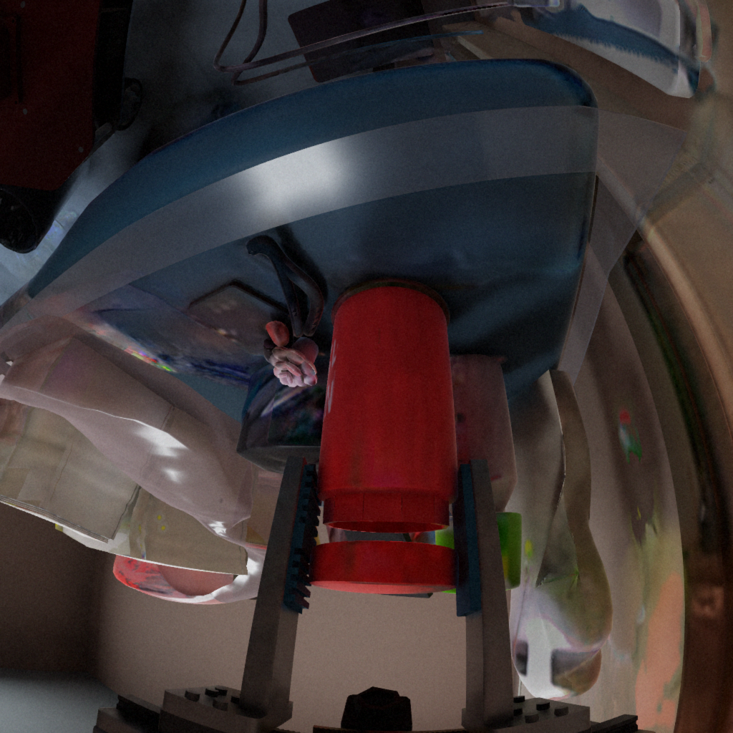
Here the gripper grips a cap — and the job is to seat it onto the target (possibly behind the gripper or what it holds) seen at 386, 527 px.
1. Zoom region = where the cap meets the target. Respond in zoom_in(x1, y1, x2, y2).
zoom_in(260, 460, 470, 670)
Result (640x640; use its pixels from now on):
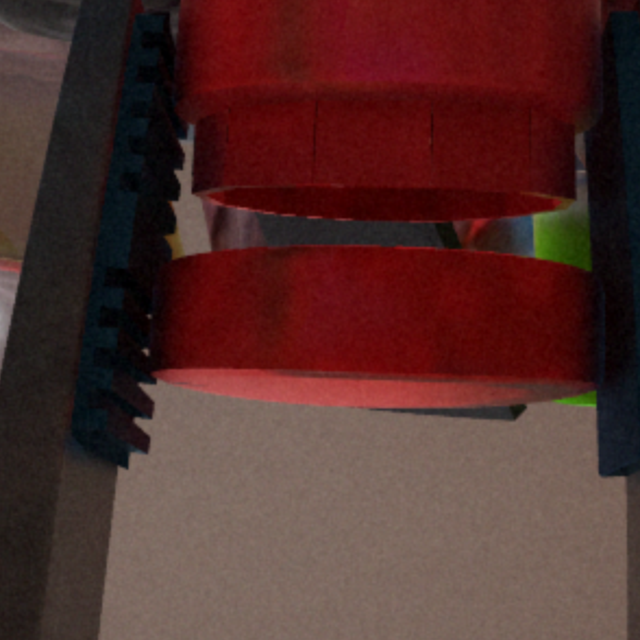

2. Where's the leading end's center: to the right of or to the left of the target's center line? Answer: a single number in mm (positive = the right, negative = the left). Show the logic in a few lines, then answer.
Leading end at [379, 287], target at [384, 206]
Gap along the axis ≈ 9.0 mm
Pushed straight on, it lands at [381, 206]
Its miss has a component of 2.8 px to the left
Scale that way ≈ 9.26 px/mm
Offset = 2.8 / 9.26 = 0.3 mm
Answer: -0.3

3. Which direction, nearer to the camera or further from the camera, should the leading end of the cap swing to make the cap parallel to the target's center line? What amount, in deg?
nearer, 9 degrees

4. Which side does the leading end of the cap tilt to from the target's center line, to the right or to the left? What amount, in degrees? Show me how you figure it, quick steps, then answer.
Leading end at [379, 287]
10 mm back along its center line: [375, 377]
If it were straight, that would be at [375, 377]
The difference has a component of 0.1 px to the left
At about 9.61 px/mm, that's 0.1 / 9.61 = 0.0 mm
Its tail end leans asin(0.0 / 10) = 0° that way
Answer: 0 degrees

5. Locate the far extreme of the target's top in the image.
[384, 221]

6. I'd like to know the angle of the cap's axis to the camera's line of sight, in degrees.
80 degrees

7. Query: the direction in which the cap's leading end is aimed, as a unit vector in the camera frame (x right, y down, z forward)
[0.05, -0.77, 0.64]

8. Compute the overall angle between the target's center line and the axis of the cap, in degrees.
9 degrees
